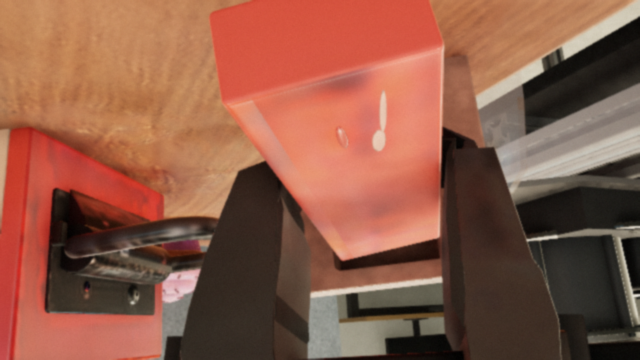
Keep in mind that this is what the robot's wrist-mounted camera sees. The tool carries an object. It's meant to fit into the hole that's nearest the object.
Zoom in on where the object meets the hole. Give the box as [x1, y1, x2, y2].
[240, 50, 550, 360]
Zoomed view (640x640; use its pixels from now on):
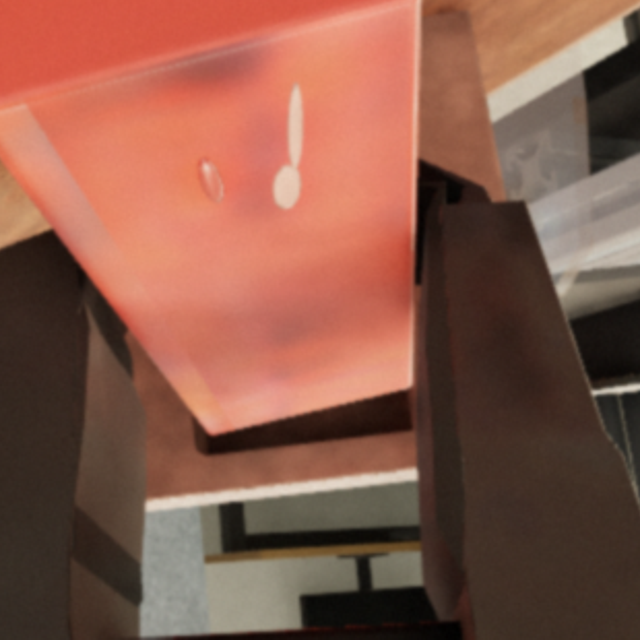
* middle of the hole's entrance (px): (299, 380)
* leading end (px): (297, 362)
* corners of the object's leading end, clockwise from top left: (186, 336), (384, 287), (413, 389), (208, 437)
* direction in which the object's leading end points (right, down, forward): [0.16, 0.33, 0.93]
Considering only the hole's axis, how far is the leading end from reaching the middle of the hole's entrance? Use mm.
Can't tell exactly from nearly end-on: probably 0 to 8 mm. A look from the side would help.
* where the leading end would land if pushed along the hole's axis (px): (298, 367)
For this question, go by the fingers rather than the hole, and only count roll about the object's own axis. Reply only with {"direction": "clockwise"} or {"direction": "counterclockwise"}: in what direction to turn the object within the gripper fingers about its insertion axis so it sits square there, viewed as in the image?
{"direction": "clockwise"}
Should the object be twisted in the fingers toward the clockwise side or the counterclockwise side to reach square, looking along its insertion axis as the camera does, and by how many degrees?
the clockwise side, 9 degrees
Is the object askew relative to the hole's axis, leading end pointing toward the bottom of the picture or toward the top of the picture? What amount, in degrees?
5 deg down
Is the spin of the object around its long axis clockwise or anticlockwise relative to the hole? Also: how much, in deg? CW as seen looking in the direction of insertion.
6 deg anticlockwise
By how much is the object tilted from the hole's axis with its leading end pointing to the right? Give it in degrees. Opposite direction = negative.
1
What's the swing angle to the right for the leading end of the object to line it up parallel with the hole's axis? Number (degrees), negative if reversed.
-1
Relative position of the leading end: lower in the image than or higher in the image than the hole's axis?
higher
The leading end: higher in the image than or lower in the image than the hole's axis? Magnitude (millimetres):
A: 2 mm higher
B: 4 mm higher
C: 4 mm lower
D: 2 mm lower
A
